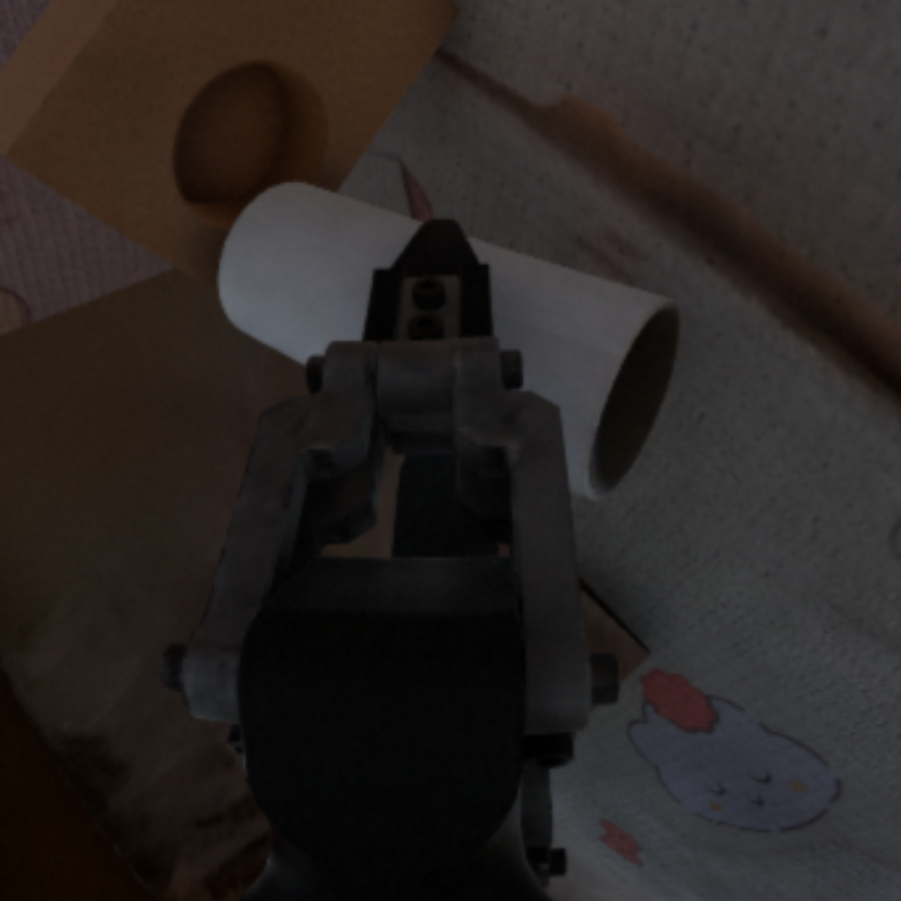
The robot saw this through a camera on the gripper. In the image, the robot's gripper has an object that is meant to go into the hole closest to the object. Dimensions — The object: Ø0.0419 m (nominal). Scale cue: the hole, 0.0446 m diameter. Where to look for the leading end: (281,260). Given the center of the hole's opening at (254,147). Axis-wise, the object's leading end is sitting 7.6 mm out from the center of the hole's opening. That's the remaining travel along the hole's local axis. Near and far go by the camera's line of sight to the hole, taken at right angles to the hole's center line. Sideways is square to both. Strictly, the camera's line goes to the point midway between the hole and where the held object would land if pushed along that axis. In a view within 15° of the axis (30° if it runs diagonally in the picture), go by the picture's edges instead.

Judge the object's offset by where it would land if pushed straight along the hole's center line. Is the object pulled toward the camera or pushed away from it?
pushed

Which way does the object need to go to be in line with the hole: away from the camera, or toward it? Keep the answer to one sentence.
It needs to go toward the camera.

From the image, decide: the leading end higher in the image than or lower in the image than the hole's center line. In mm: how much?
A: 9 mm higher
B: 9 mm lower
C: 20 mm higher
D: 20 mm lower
D

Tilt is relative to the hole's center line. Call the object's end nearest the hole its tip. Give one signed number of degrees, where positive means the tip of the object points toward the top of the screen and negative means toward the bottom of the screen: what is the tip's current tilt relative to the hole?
-9

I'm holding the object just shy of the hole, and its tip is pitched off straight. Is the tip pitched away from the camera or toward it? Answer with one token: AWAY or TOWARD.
TOWARD
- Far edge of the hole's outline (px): (310,188)
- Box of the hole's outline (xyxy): [172, 59, 327, 230]
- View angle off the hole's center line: 34 degrees
